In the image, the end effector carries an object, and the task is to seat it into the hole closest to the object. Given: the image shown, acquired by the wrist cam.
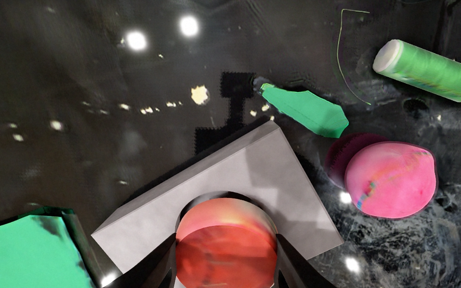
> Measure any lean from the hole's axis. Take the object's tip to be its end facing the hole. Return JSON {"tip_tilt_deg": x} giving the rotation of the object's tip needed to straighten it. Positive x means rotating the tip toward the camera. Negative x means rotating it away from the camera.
{"tip_tilt_deg": -8}
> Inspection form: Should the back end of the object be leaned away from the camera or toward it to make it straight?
The back end should be leaned 8° toward the camera.
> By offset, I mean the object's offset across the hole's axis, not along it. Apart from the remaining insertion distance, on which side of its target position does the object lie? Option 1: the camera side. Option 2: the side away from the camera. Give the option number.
1
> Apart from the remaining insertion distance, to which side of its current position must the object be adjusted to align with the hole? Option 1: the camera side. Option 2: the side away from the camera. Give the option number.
2
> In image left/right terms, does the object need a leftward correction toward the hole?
Yes
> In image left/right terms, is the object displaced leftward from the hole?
No
